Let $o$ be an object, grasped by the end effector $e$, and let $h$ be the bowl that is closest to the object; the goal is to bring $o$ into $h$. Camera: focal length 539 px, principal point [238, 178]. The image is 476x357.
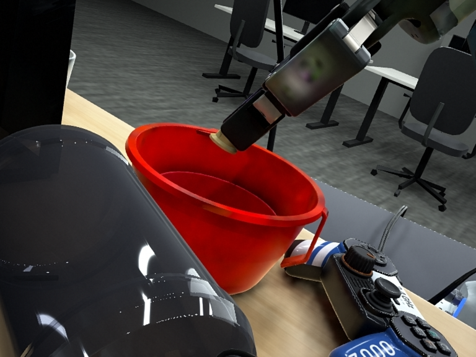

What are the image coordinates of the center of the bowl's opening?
[229, 165]

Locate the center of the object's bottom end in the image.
[222, 144]

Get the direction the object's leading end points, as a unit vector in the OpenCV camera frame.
[-0.56, 0.78, 0.26]

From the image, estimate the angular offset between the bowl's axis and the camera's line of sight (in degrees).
70°

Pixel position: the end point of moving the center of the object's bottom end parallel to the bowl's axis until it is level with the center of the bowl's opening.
[213, 172]

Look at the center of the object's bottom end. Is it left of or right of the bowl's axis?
Left

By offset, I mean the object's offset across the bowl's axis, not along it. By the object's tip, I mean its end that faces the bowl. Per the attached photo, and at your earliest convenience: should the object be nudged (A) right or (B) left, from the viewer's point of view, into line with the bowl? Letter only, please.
A

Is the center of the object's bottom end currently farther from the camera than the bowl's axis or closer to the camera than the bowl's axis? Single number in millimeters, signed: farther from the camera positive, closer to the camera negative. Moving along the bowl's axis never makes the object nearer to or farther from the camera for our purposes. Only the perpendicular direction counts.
-21.8

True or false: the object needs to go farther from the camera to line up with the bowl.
True

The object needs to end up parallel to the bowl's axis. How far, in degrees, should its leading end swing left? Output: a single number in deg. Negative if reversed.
-15

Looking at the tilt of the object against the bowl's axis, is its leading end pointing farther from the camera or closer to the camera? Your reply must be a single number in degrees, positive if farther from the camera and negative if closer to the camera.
-4

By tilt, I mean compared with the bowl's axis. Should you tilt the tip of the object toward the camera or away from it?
away
